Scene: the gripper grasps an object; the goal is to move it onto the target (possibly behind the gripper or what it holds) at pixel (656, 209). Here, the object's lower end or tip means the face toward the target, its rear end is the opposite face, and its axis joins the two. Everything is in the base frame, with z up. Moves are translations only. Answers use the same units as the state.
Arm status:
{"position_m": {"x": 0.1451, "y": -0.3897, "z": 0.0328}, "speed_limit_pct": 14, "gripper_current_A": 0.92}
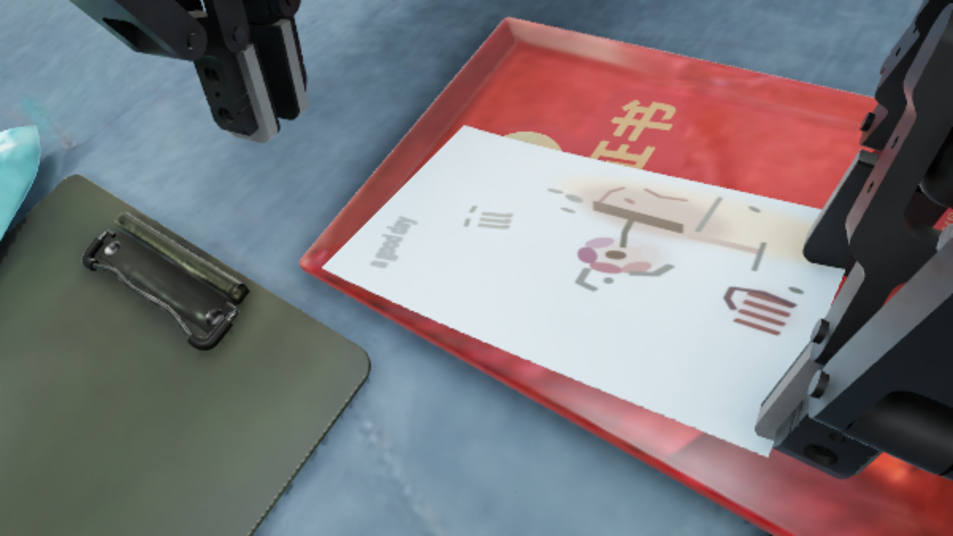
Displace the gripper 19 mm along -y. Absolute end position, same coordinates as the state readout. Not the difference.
{"x": 0.1451, "y": -0.4087, "z": 0.0328}

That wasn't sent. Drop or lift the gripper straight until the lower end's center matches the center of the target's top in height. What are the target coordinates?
{"x": 0.1451, "y": -0.3897, "z": 0.0182}
